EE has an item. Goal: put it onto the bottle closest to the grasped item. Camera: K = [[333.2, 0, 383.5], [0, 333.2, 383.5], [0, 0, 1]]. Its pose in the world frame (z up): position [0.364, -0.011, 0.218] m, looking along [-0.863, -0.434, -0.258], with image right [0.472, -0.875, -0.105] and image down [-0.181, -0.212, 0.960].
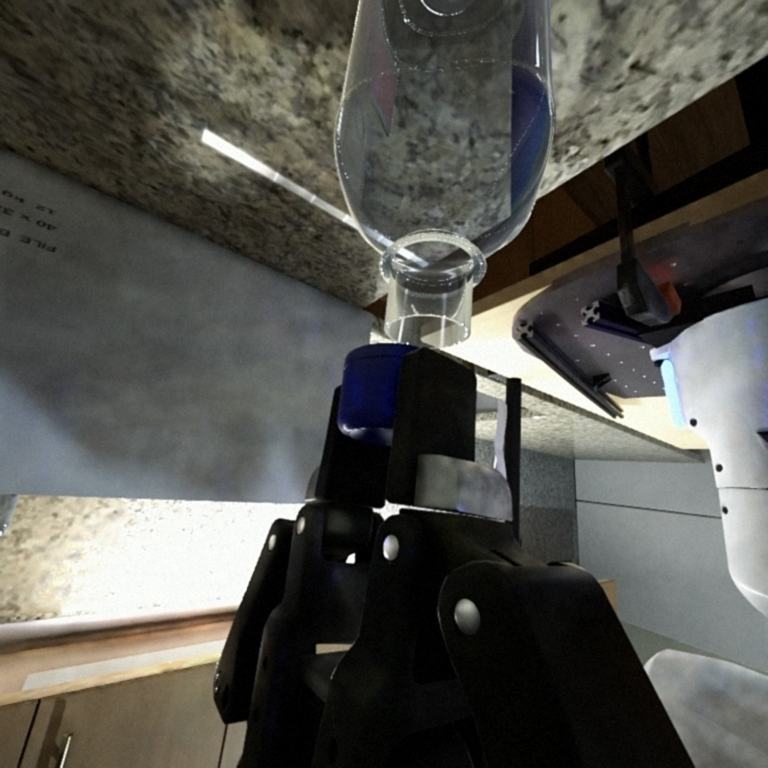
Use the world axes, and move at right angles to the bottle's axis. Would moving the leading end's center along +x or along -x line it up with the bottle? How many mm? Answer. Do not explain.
9.4 mm +x

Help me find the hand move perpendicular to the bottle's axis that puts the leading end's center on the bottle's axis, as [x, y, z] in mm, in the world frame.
[9.4, -4.3, 0.0]

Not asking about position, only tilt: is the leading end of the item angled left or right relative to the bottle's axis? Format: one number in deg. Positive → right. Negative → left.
-1

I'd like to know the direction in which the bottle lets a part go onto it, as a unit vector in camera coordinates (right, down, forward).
[0.10, -0.96, 0.26]

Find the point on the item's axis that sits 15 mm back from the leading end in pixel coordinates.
(390, 413)

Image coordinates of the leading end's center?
(394, 366)

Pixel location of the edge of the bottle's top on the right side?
(470, 336)

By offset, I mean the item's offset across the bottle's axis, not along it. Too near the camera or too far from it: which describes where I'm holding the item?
Too far from it.

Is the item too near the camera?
No

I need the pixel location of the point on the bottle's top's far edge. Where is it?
(423, 348)

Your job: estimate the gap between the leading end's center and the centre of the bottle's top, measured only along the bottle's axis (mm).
9.2

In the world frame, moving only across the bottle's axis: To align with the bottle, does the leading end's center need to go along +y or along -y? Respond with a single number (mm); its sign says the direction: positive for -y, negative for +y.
4.3

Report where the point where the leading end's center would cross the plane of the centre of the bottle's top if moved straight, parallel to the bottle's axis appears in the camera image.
(397, 338)

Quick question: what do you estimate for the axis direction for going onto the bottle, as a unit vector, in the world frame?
[0.00, 0.00, -1.00]

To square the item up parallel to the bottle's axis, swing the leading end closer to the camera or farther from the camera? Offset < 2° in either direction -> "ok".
closer

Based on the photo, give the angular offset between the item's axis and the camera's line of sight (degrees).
66

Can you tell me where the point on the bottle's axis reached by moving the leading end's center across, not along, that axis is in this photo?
(424, 362)

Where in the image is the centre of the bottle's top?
(426, 332)

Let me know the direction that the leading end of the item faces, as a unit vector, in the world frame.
[-0.10, -0.03, -0.99]

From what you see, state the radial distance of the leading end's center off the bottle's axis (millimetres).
10.4

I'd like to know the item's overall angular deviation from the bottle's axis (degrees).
6
